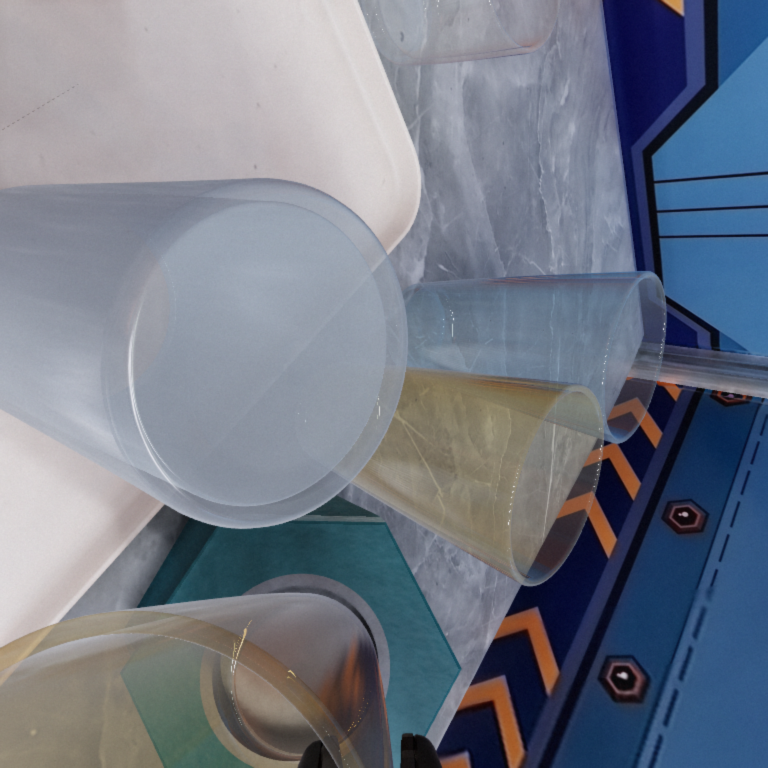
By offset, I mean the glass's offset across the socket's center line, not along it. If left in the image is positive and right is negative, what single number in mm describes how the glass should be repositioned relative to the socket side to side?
+2.5 mm

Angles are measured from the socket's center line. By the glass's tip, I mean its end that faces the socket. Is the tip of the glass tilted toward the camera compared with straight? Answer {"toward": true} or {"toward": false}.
{"toward": false}

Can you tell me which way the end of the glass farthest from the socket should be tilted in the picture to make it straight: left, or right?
Right

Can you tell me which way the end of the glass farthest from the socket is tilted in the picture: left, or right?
Left

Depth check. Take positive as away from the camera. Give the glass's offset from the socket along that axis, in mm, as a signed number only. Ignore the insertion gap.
-2.2

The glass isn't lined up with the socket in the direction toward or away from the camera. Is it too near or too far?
Too near

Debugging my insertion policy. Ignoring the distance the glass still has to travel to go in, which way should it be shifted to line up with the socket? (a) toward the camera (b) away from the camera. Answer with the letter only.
b
